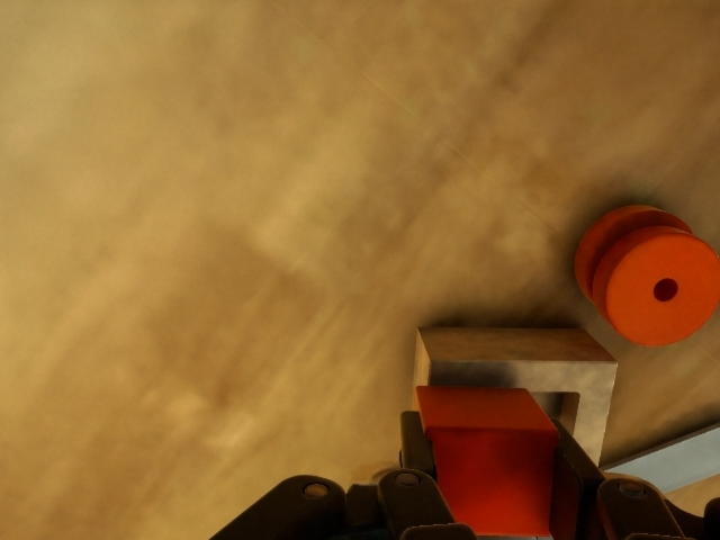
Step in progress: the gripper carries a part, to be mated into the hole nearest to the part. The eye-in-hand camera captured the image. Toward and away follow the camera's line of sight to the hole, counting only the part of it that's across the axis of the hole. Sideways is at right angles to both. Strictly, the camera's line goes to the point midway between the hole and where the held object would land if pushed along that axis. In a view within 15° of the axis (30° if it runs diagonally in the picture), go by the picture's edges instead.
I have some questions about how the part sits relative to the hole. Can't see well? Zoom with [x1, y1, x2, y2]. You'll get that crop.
[330, 160, 710, 540]
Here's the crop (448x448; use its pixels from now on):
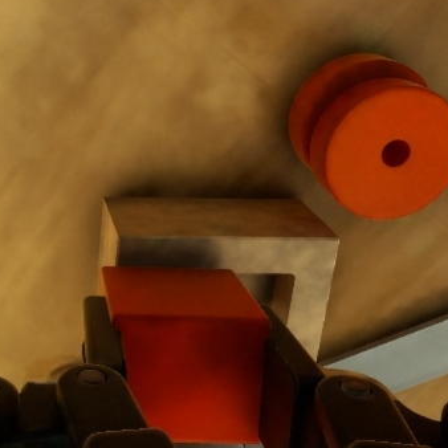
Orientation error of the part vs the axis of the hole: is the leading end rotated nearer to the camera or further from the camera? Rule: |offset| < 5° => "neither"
Further
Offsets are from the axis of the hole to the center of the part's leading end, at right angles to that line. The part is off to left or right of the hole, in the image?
Left
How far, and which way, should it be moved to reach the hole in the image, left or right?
11 mm right
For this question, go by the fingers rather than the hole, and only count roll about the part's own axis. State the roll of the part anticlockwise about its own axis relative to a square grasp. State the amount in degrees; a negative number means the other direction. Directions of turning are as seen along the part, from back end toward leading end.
+1
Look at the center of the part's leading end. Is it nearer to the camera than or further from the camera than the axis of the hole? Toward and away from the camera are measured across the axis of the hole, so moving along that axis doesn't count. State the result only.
Nearer
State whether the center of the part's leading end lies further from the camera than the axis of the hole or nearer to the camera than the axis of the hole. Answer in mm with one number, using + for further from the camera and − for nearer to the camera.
-12
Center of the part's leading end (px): (164, 320)
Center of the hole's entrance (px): (214, 330)
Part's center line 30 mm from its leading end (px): (186, 376)
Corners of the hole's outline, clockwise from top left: (147, 272), (295, 273), (276, 384), (136, 384)
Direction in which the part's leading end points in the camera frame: [0.03, -0.13, 0.99]
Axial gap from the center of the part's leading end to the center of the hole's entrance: 4 mm
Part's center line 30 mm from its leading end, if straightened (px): (196, 399)
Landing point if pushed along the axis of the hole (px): (160, 310)
